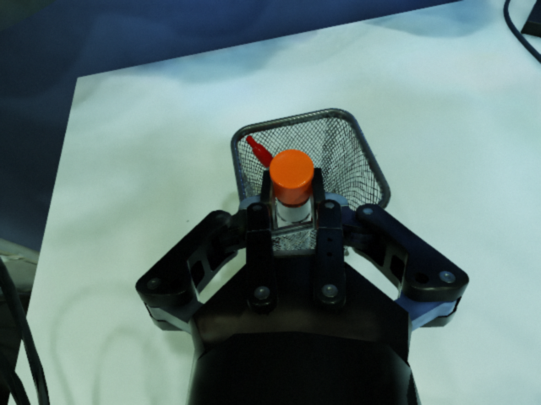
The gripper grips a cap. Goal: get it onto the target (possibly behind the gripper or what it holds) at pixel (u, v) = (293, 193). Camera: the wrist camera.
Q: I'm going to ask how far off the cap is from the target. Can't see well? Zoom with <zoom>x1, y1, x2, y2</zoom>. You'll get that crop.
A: <zoom>260, 150, 360, 250</zoom>
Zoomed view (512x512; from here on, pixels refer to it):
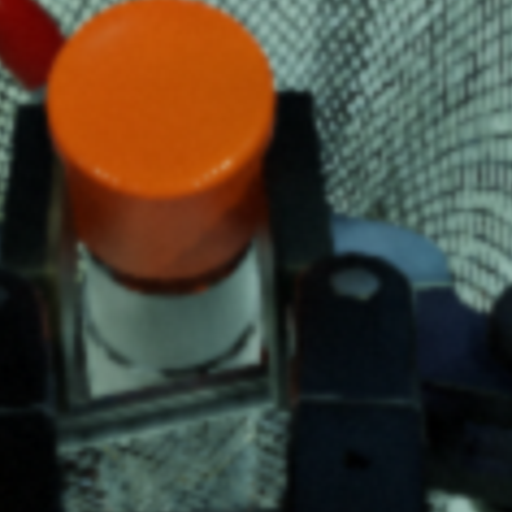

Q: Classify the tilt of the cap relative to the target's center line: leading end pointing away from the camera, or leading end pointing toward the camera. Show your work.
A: Leading end at (165,183)
20 mm back along its center line: (160,111)
If it were straight, that would be at (161,87)
The difference has a component of 23.1 px toward the camera
At about 6.58 px/mm, that's 23.1 / 6.58 = 3.5 mm
Its top leans asin(3.5 / 20) = 10° that way, so its leading end points away from the camera
Answer: Away

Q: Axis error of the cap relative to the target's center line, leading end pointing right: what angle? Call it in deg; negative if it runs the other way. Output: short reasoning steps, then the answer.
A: Leading end at (165,183)
20 mm back along its center line: (160,111)
If it were straight, that would be at (161,87)
The difference has a component of 1.6 px left
At about 8.39 px/mm, that's 1.6 / 8.39 = 0.2 mm
Its top leans asin(0.2 / 20) = 1° that way, so its leading end points right
Answer: 1
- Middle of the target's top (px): (168,223)
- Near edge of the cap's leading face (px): (169,280)
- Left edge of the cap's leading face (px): (61,188)
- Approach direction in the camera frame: [0.08, 0.54, 0.84]
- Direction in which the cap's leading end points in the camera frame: [0.09, 0.38, 0.92]
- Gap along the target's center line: 9.9 mm
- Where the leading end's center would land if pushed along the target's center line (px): (167,226)
